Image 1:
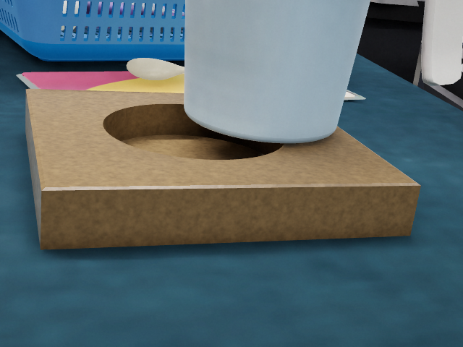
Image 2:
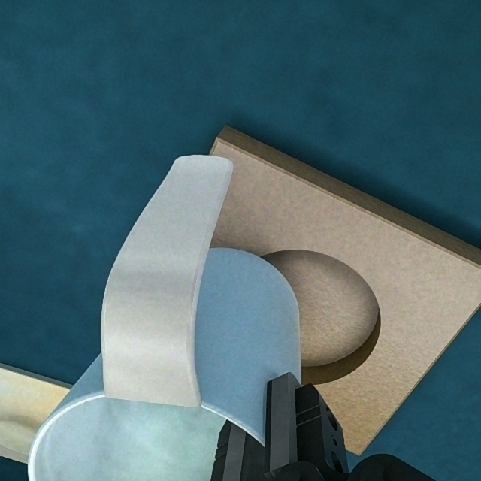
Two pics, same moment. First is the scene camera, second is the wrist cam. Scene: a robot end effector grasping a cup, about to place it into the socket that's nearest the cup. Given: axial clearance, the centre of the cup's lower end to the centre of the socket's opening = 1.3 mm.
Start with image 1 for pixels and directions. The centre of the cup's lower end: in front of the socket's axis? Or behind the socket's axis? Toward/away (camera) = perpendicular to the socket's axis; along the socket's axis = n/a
behind
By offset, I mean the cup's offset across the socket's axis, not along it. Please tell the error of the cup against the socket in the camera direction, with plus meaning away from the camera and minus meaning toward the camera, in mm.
+18.5 mm
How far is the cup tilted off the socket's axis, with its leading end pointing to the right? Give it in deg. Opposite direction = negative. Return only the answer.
-0.6
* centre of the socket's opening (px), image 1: (195,128)
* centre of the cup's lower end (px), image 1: (259,119)
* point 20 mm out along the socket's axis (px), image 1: (199,78)
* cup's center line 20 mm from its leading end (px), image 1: (266,72)
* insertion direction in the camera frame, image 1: [-0.11, 0.93, 0.34]
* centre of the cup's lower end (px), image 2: (228,309)
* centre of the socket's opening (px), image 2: (298,321)
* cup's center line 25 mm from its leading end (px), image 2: (216,342)
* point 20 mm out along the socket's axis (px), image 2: (295,348)
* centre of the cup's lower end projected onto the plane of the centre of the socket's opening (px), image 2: (228,308)
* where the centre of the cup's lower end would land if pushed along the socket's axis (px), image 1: (259,122)
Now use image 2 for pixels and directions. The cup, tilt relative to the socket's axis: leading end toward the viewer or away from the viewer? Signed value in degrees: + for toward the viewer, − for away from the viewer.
-0.8
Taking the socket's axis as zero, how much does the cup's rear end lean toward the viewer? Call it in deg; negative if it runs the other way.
+0.8
